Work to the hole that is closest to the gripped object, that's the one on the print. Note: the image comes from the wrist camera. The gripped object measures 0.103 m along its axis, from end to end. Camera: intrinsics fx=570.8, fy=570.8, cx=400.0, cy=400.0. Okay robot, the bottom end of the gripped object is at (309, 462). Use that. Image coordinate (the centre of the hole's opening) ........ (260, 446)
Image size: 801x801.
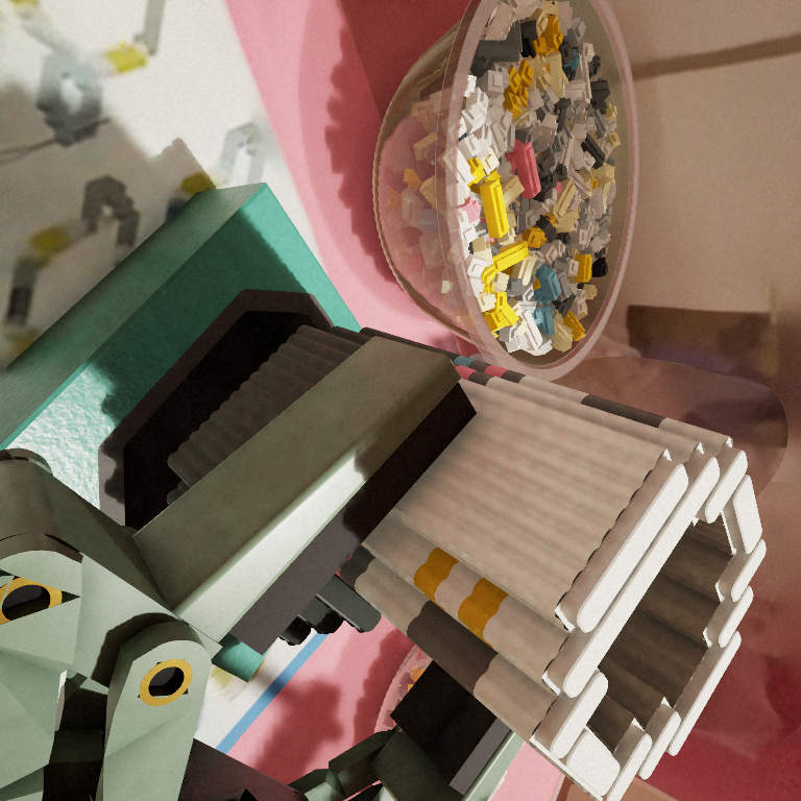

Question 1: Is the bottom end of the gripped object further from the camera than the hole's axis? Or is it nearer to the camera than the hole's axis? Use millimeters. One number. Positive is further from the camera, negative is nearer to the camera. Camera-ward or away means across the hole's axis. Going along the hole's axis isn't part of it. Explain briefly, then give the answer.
Leading end at (309, 462), hole at (260, 446)
Gap along the axis ≈ 18.9 mm
Pushed straight in, it lands at (270, 448)
Its miss has a component of 9.3 px further from the camera
Scale that way ≈ 2.62 px/mm
Offset = 9.3 / 2.62 = 3.5 mm
So: 3.5
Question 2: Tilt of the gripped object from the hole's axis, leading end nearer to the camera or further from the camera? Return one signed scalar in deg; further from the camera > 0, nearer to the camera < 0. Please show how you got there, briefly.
Leading end at (309, 462)
50 mm back along its center line: (417, 536)
If it were straight, that would be at (450, 511)
The difference has a component of 18.4 px nearer to the camera
At about 2.49 px/mm, that's 18.4 / 2.49 = 7.4 mm
Its tail end leans asin(7.4 / 50) = 9° that way, so its leading end points further from the camera
So: 9
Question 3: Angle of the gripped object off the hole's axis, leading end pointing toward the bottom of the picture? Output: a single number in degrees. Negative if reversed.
-9
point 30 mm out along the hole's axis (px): (326, 469)
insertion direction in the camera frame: [-0.75, -0.16, 0.65]
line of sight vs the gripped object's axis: 35°
